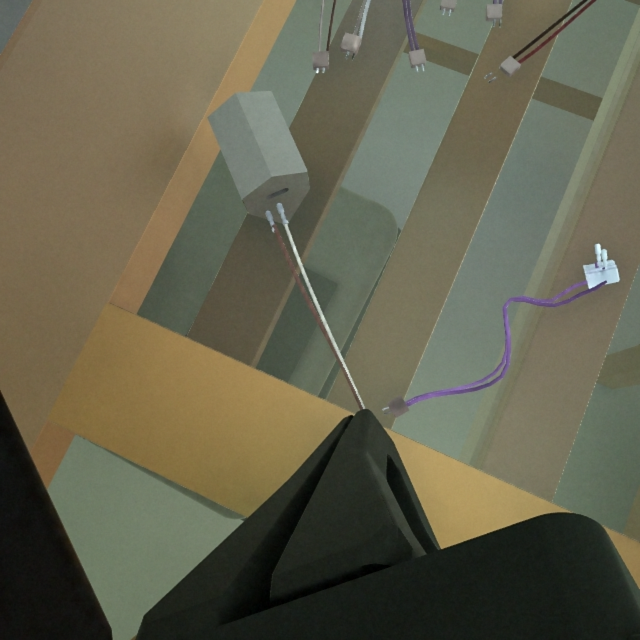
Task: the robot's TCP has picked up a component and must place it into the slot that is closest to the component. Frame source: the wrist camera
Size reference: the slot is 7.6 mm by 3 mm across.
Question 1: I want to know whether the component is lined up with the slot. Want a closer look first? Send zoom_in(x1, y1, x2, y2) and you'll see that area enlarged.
zoom_in(210, 160, 360, 310)
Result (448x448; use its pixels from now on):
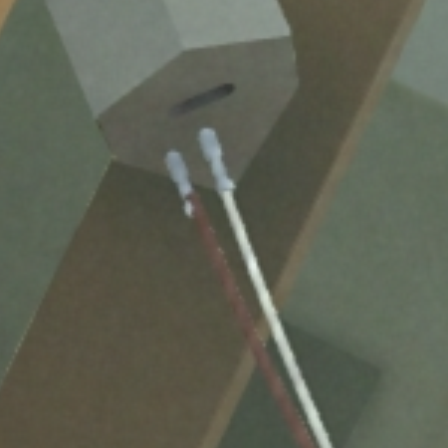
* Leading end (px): (187, 141)
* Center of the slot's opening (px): (201, 100)
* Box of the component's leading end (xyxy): [164, 123, 210, 158]
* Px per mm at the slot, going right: 9.7
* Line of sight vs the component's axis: 61°
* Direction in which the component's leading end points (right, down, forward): [-0.37, -0.88, 0.29]
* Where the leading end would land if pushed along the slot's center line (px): (174, 111)
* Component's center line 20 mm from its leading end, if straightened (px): (261, 312)
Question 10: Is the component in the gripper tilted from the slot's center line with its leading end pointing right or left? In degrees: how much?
0°
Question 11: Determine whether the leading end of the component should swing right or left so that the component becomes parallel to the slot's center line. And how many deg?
0°
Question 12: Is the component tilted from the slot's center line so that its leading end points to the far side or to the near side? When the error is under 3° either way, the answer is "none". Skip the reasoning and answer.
Far side
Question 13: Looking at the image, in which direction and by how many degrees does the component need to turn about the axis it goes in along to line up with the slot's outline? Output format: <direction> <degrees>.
clockwise 31
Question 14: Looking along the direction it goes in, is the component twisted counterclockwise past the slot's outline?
Yes.
